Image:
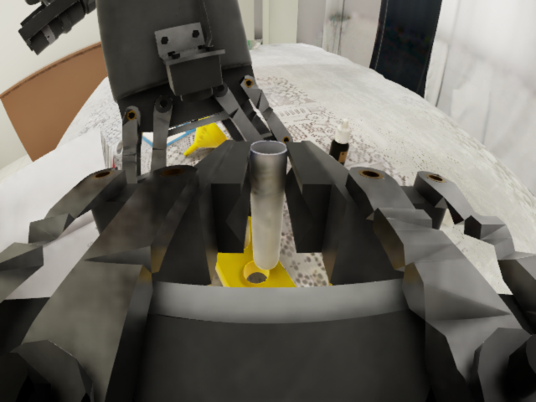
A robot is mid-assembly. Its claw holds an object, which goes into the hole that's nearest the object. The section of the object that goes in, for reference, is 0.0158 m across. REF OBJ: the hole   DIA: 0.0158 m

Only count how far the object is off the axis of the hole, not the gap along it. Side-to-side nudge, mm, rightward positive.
-6.3 mm
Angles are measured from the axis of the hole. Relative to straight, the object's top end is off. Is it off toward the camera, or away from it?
away
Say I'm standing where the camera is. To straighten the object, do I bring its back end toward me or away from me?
Toward
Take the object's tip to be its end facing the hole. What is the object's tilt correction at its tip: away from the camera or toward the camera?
The tip needs 13° away from the camera.
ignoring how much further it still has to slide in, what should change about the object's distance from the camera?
make it closer
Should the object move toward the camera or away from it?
toward
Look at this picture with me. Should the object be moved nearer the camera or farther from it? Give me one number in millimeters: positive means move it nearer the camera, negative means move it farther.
+3.5 mm
